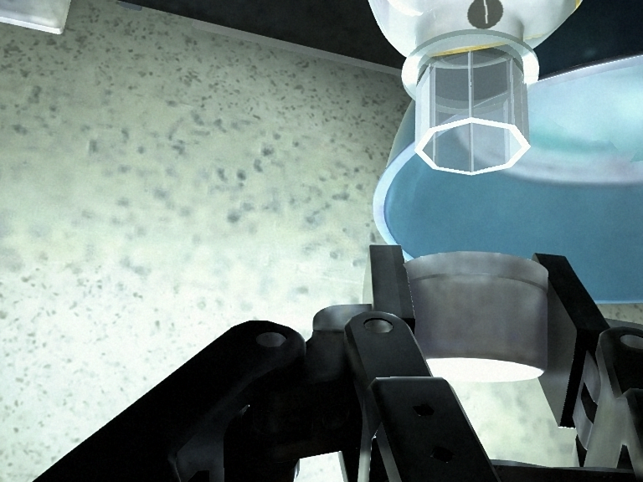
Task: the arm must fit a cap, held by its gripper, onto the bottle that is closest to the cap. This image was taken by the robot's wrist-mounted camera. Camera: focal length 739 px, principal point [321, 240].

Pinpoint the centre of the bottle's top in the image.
[471, 149]
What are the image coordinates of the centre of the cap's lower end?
[471, 270]
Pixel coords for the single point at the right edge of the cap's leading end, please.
[548, 271]
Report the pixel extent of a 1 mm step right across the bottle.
4.3
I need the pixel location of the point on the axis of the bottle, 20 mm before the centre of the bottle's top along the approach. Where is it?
[472, 225]
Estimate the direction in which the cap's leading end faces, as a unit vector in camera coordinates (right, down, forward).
[0.07, -0.96, 0.28]
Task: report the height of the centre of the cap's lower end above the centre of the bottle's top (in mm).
32
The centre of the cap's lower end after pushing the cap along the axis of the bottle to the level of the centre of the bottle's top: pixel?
[469, 144]
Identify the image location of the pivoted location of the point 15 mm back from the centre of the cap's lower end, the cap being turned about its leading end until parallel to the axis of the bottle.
[473, 337]
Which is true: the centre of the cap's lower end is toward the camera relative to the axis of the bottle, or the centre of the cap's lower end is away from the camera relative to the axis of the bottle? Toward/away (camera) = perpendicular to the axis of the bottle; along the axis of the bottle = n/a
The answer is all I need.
toward
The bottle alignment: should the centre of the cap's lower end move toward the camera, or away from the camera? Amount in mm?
2 mm away
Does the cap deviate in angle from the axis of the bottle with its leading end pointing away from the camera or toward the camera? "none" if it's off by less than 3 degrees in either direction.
toward
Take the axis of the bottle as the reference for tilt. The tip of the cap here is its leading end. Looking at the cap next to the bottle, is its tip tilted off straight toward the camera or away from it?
Its tip is tilted off toward the camera.
